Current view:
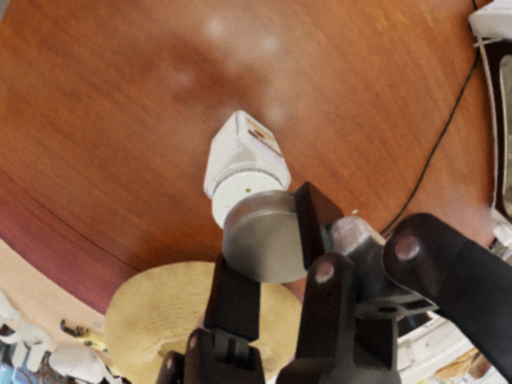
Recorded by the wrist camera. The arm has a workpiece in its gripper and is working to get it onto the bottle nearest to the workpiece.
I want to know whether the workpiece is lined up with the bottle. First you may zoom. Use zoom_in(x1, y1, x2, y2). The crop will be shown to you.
zoom_in(160, 110, 370, 320)
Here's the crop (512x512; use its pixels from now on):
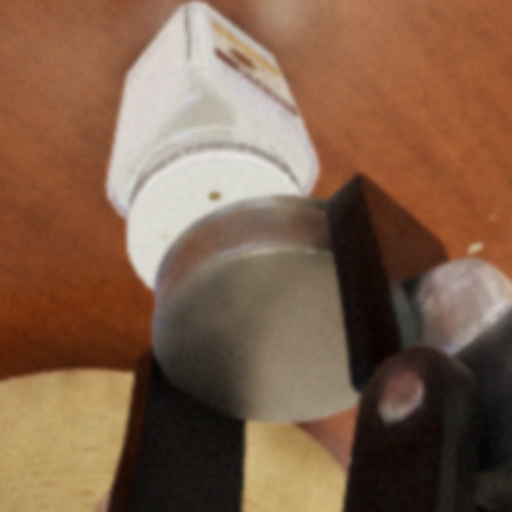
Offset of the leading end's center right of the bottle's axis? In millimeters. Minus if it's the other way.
+9.8
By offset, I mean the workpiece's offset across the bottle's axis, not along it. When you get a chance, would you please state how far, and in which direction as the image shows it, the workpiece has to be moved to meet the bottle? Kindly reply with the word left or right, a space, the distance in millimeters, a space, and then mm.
left 9.8 mm
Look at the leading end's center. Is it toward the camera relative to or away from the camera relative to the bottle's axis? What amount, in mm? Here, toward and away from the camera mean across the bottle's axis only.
4.0 mm toward
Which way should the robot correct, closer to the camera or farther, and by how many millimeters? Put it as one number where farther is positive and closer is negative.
+4.0 mm
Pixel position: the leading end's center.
(281, 299)
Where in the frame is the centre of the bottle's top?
(220, 243)
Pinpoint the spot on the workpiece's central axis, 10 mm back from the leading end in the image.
(282, 340)
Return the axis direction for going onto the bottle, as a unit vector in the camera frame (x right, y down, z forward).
[-0.09, -0.54, 0.84]
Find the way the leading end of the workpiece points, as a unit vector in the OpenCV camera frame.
[0.03, -0.55, 0.84]
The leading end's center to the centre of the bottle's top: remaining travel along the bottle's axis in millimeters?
24.6 mm
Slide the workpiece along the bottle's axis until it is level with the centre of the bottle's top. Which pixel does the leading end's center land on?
(263, 220)
